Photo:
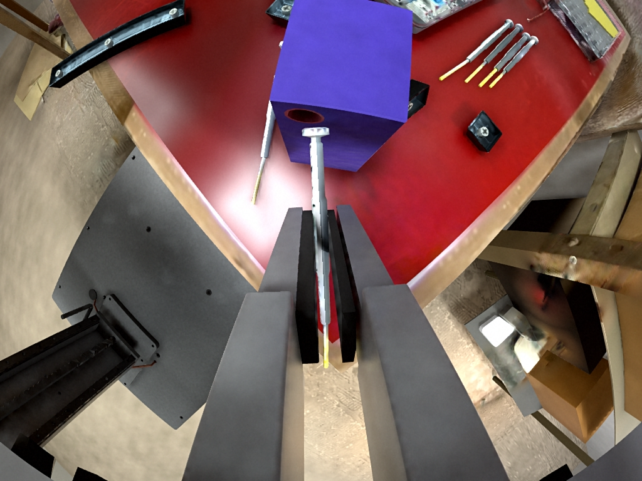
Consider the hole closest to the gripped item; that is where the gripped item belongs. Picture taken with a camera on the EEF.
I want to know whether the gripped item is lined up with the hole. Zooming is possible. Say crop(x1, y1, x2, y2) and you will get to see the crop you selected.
crop(230, 70, 420, 260)
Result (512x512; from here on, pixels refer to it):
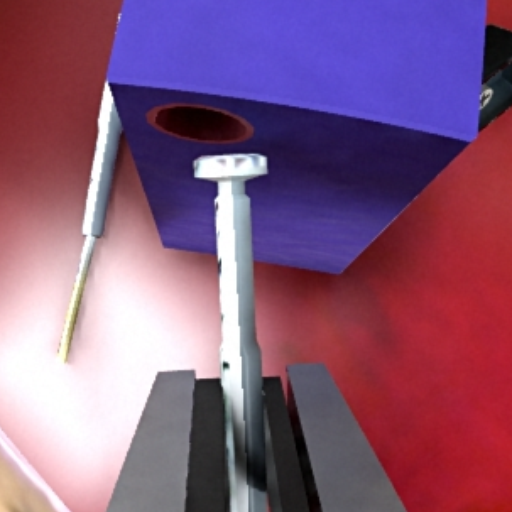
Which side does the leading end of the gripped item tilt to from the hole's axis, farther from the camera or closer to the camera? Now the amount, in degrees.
closer, 18 degrees
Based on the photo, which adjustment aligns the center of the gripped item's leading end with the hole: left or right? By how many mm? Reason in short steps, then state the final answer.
Leading end at [229, 154], hole at [199, 124]
Gap along the axis ≈ 2.7 mm
Pushed straight in, it lands at [233, 130]
Its miss has a component of 34.4 px right
Scale that way ≈ 10.24 px/mm
Offset = 34.4 / 10.24 = 3.4 mm
Final answer: left, 3.4 mm
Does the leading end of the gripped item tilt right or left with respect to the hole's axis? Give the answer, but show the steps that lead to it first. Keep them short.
Leading end at [229, 154]
30 mm back along its center line: [243, 441]
If it were straight, that would be at [183, 460]
The difference has a component of 62.7 px right
At about 9.91 px/mm, that's 62.7 / 9.91 = 6.3 mm
Its rear end leans asin(6.3 / 30) = 12° that way, so its leading end points left
Final answer: left
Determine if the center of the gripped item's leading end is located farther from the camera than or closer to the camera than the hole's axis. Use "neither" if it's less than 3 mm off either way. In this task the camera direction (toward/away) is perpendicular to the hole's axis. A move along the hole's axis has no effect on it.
neither
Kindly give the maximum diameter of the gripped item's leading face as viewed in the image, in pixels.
72 px
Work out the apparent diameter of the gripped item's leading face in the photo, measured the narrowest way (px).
1 px
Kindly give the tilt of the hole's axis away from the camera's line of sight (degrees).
70 degrees
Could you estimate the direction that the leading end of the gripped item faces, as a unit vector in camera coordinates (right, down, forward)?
[-0.04, -0.92, -0.39]
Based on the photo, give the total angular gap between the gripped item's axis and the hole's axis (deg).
22 degrees
